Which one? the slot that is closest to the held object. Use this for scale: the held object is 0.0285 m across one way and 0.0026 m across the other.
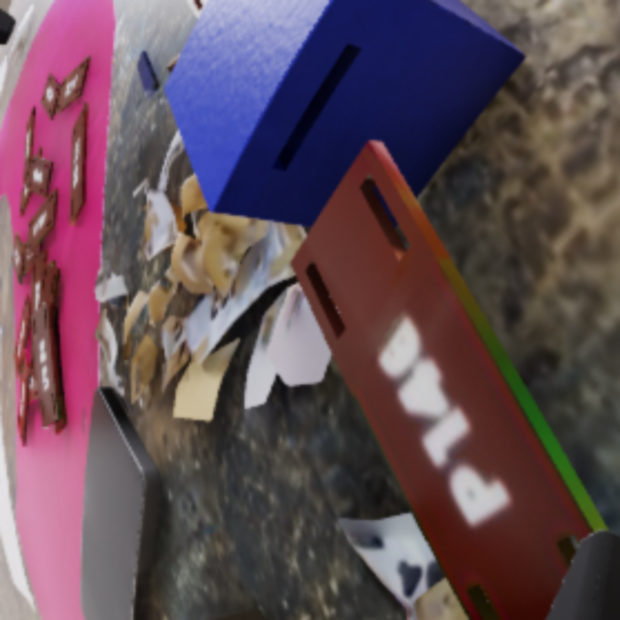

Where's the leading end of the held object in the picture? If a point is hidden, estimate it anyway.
(331, 206)

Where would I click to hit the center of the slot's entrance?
(314, 109)

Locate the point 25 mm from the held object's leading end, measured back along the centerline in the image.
(396, 332)

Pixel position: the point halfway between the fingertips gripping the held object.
(548, 602)

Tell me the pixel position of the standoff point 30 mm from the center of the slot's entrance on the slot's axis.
(378, 205)

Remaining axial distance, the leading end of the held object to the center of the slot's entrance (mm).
26.5 mm

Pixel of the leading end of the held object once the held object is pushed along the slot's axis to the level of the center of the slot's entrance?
(280, 120)

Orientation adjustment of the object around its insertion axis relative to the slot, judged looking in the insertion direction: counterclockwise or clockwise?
clockwise

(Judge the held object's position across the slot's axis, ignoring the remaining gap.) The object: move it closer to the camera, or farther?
Farther

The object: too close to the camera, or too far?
Too close

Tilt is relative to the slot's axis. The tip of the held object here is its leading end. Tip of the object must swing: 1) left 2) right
1

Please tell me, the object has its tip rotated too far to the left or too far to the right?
Too far to the right.

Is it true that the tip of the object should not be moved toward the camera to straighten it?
Yes

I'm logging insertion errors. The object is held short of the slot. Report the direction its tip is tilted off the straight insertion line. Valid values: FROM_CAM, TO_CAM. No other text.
TO_CAM

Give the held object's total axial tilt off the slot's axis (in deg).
9
